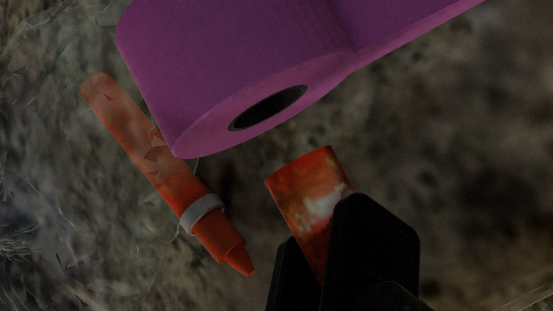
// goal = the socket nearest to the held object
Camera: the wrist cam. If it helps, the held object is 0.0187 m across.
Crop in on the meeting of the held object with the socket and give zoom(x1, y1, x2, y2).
zoom(170, 50, 390, 270)
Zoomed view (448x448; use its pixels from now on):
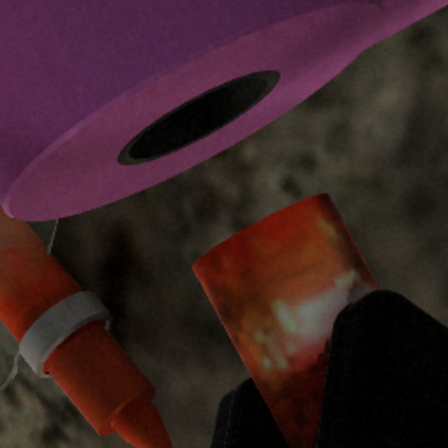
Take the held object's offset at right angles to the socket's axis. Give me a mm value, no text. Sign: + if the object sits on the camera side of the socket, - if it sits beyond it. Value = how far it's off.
2.5
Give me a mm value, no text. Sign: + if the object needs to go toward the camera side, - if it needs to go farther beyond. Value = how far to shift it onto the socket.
-2.5
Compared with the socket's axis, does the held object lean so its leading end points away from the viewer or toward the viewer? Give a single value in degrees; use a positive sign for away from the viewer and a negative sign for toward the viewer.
0.3
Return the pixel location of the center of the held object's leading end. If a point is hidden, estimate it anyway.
(260, 231)
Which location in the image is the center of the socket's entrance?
(199, 119)
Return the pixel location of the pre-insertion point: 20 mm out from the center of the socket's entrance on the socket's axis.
(276, 259)
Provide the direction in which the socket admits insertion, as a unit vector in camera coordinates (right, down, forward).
[-0.47, -0.87, 0.15]
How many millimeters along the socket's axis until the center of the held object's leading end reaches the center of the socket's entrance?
16.4 mm
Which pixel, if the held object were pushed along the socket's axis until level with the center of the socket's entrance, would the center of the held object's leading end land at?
(196, 115)
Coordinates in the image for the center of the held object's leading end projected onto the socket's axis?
(261, 233)
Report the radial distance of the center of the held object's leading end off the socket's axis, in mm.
2.5
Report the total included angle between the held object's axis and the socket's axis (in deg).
0.4
